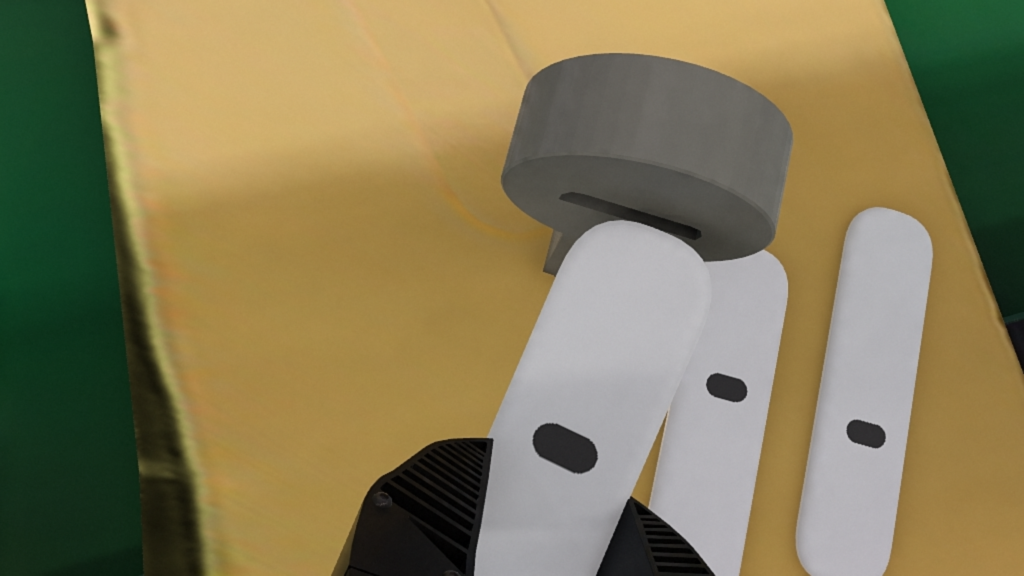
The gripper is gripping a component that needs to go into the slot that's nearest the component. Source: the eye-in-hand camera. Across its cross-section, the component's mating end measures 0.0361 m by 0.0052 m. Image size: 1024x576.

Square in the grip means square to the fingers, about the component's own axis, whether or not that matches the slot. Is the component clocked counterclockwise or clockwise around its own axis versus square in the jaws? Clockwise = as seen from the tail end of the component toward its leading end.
Counterclockwise

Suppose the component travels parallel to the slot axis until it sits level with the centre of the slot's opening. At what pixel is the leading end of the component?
(665, 201)

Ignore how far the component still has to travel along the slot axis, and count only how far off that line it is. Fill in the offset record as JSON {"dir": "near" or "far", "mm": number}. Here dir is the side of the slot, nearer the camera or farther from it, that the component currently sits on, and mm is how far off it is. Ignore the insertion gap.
{"dir": "near", "mm": 15.4}

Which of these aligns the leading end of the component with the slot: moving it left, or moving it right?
Left

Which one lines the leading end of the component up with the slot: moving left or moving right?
Left

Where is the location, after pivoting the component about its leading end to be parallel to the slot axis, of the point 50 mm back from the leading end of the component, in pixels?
(614, 427)

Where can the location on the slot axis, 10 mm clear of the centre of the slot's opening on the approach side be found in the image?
(624, 249)

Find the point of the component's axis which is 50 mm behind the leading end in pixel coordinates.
(580, 413)

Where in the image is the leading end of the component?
(659, 230)

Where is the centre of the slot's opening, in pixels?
(632, 215)

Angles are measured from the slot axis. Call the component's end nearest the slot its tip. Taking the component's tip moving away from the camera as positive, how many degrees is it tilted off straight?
-12°

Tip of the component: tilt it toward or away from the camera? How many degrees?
Away, 12°

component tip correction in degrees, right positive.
-10

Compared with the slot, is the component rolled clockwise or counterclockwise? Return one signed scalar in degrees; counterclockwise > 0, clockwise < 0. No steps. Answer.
15
